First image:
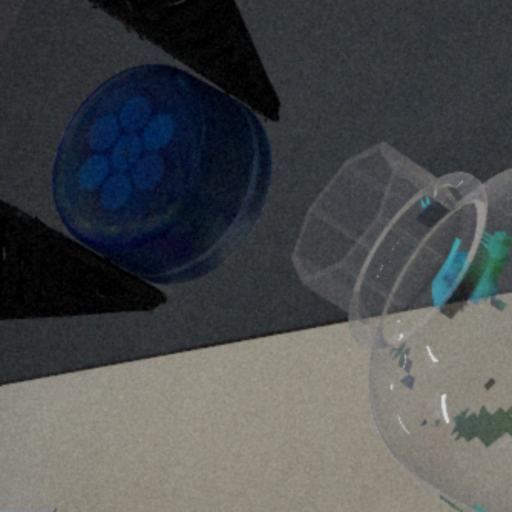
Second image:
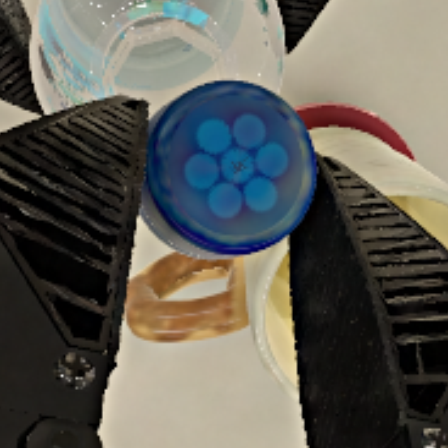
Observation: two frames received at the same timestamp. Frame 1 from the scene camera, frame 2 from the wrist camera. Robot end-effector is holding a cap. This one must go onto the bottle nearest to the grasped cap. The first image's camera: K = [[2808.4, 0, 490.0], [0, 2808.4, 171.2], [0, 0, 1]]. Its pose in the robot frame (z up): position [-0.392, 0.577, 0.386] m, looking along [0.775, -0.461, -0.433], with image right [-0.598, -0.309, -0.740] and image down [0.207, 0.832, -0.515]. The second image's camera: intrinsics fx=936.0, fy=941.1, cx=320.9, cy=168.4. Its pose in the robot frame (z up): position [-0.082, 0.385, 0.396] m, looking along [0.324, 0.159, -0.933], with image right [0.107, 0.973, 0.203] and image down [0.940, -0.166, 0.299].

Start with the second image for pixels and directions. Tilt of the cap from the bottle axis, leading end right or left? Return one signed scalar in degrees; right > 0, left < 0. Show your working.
Leading end at (212, 175)
10 mm back along its center line: (227, 169)
If it were straight, that would be at (218, 192)
The difference has a component of 10.4 px right
At about 5.68 px/mm, that's 10.4 / 5.68 = 1.8 mm
Its back end leans asin(1.8 / 10) = 10° that way, so its leading end points left
=> -10
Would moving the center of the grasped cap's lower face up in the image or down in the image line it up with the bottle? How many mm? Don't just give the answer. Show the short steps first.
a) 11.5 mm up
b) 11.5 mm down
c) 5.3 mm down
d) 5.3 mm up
Leading end at (212, 175), bottle at (168, 92)
Gap along the axis ≈ 19.8 mm
Pushed straight on, it lands at (203, 146)
Its miss has a component of 55.2 px down in the image
Scale that way ≈ 4.79 px/mm
Offset = 55.2 / 4.79 = 11.5 mm
=> a
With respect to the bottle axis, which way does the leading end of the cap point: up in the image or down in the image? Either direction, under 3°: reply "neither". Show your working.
Leading end at (212, 175)
10 mm back along its center line: (227, 169)
If it were straight, that would be at (218, 192)
The difference has a component of 20.8 px up in the image
At about 5.41 px/mm, that's 20.8 / 5.41 = 3.8 mm
Its back end leans asin(3.8 / 10) = 22° that way, so its leading end points down in the image
=> down
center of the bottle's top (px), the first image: (343, 212)
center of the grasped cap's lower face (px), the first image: (192, 190)
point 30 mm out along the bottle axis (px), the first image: (192, 111)
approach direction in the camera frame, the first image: [0.74, 0.52, 0.43]
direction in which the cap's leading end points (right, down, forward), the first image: [0.52, 0.35, 0.78]
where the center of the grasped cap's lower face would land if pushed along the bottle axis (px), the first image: (290, 254)
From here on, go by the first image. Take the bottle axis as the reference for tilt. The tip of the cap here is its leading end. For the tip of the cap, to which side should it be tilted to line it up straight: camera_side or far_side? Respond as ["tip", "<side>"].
["tip", "camera_side"]
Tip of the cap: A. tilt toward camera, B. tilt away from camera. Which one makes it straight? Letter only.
A
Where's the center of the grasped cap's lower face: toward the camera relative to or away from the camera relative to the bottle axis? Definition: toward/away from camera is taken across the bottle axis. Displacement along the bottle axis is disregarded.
away
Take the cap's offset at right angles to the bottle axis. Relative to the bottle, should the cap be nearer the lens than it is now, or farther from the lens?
Nearer
